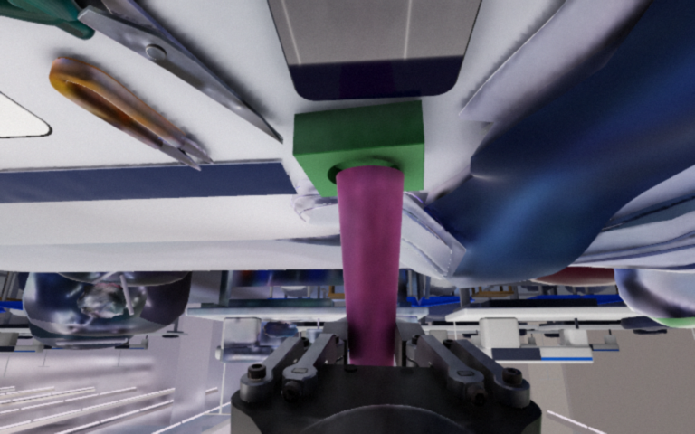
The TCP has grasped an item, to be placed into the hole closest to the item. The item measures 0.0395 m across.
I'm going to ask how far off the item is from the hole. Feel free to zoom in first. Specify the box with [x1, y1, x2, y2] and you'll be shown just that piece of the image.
[230, 110, 550, 430]
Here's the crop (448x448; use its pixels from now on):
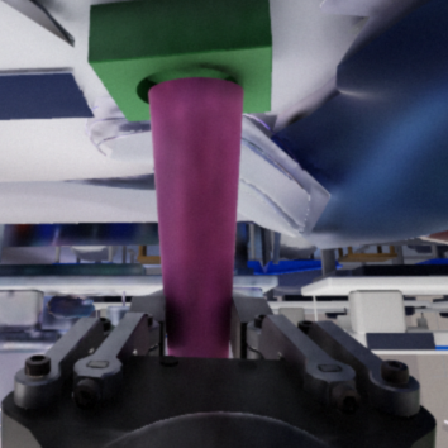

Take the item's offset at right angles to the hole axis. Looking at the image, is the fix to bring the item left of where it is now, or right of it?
The fix is to bring it left.

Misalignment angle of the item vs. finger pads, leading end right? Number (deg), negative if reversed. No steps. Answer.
0

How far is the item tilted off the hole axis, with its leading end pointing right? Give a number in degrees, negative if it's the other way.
+1

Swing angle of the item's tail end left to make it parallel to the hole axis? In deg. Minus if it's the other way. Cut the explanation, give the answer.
-1

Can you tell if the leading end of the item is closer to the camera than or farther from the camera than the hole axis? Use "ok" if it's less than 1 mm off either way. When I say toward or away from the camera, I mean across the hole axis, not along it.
closer

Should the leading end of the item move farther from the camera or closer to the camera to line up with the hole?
farther

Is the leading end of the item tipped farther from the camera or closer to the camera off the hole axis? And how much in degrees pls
6° closer

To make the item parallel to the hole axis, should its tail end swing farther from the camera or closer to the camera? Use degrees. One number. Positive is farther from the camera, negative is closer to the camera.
-6
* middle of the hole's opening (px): [187, 91]
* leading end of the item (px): [195, 93]
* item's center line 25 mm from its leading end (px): [196, 152]
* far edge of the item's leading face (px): [195, 107]
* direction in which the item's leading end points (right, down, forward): [0.01, -0.98, 0.22]
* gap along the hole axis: 2.8 mm
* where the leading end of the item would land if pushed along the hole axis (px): [195, 87]
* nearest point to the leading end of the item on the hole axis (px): [187, 97]
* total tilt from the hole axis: 6°
